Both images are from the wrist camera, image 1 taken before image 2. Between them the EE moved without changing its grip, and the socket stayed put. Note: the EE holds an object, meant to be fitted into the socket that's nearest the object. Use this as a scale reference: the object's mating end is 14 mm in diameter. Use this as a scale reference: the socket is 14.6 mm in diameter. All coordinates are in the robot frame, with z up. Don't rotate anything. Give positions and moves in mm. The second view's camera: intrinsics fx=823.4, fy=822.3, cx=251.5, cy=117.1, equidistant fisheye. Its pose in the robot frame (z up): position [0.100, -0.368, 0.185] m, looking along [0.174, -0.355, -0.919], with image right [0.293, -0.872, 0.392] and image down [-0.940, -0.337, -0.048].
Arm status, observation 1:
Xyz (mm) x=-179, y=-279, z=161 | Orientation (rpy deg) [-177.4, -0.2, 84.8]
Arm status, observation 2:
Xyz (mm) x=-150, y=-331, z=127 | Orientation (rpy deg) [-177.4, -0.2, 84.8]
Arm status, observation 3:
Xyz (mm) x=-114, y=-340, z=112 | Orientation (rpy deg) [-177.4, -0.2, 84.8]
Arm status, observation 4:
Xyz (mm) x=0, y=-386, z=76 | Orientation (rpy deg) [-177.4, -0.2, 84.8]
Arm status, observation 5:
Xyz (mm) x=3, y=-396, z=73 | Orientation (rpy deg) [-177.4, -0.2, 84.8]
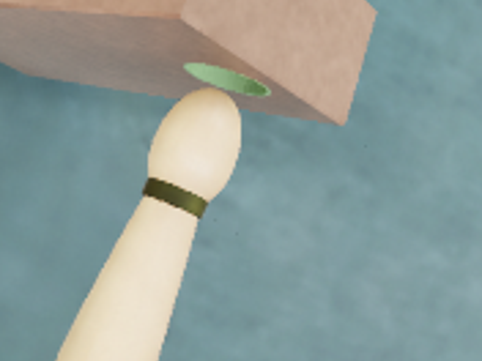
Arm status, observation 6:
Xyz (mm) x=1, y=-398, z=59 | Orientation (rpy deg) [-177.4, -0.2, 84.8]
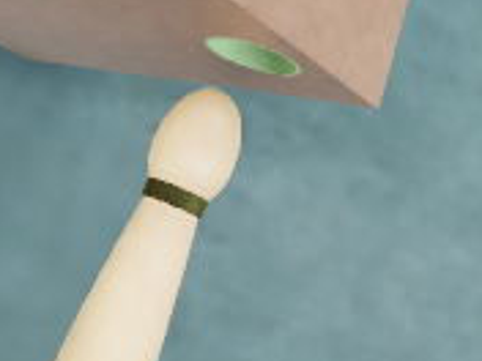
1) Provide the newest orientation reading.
[-177.4, -0.2, 84.8]
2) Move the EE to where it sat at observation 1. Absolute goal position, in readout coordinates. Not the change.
x=-179, y=-279, z=161
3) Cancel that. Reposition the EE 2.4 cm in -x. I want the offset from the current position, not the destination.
x=-24, y=0, z=0
